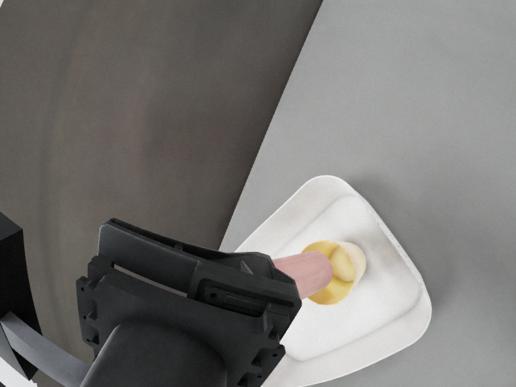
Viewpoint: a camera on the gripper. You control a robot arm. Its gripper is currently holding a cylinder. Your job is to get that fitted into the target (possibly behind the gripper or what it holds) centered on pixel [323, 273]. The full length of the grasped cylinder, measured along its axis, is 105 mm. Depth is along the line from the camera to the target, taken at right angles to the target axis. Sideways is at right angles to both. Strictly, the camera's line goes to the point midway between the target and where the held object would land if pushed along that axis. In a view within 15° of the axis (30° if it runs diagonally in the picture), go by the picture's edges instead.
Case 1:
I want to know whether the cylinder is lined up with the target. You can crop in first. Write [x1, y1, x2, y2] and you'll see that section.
[270, 200, 420, 350]
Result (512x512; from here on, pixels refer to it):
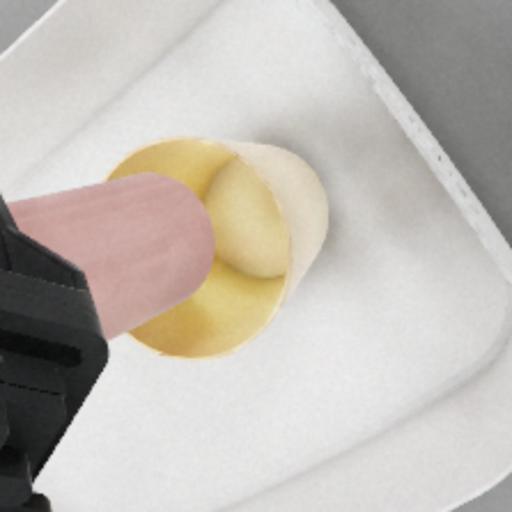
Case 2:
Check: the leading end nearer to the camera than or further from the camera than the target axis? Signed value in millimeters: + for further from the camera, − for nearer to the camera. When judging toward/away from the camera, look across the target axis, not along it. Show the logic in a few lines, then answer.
Leading end at [152, 240], target at [181, 251]
Gap along the axis ≈ 10.6 mm
Pushed straight in, it lands at [167, 235]
Its miss has a component of 7.0 px further from the camera
Scale that way ≈ 2.69 px/mm
Offset = 7.0 / 2.69 = 2.6 mm
Answer: 2.6
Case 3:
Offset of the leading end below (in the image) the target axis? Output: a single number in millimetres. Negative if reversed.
-6.9
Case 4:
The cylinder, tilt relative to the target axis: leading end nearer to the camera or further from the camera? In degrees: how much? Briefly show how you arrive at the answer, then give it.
Leading end at [152, 240]
30 mm back along its center line: [103, 259]
If it were straight, that would be at [102, 259]
The difference has a component of 0.8 px nearer to the camera
At about 2.91 px/mm, that's 0.8 / 2.91 = 0.3 mm
Its tail end leans asin(0.3 / 30) = 1° that way, so its leading end points further from the camera
Answer: further, 1°
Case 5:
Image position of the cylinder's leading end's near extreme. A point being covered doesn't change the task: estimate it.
[210, 216]
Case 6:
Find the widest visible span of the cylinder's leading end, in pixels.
136 px
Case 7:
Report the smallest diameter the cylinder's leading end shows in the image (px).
120 px
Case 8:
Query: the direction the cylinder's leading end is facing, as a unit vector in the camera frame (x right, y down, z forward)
[0.66, 0.09, 0.75]
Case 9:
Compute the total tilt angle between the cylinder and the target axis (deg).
1°
